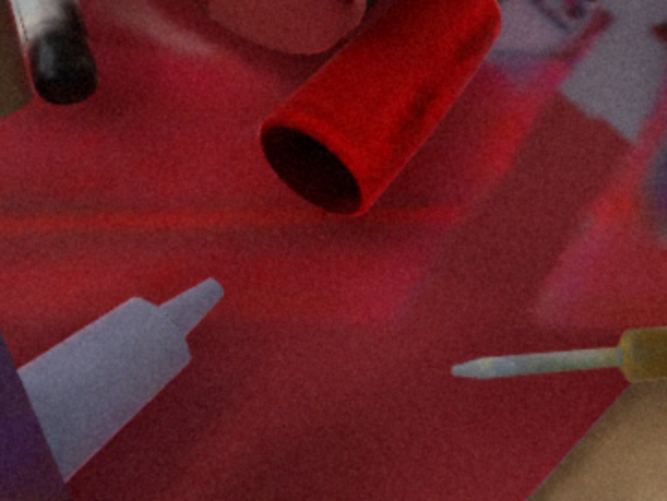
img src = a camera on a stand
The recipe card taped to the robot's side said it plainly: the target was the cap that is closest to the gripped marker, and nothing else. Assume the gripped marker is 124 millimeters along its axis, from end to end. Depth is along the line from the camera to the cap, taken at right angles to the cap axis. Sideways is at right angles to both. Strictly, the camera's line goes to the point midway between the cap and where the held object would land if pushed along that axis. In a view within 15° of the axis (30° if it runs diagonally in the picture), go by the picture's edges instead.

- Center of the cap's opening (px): [311, 171]
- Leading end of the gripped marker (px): [216, 286]
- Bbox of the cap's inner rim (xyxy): [263, 127, 359, 211]
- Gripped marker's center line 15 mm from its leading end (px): [85, 388]
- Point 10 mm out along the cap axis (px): [252, 232]
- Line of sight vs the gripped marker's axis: 72°
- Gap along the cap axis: 15.9 mm
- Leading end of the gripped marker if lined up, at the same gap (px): [213, 272]
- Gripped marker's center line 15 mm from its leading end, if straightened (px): [104, 405]
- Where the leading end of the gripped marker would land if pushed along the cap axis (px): [312, 185]
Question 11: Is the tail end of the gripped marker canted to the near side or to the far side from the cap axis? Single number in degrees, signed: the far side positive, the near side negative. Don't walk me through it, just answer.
0
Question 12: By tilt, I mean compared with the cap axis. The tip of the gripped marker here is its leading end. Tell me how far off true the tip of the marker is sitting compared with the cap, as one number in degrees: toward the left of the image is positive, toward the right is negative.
-9°
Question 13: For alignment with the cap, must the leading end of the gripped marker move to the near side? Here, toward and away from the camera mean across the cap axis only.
Yes
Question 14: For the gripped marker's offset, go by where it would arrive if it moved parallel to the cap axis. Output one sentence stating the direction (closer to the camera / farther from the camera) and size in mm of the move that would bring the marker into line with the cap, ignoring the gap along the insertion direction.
Move it 2.6 mm closer to the camera.
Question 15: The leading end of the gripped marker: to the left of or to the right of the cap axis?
Right
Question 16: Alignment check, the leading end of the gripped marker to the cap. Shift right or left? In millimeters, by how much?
Left, 1.3 mm
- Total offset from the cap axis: 2.9 mm
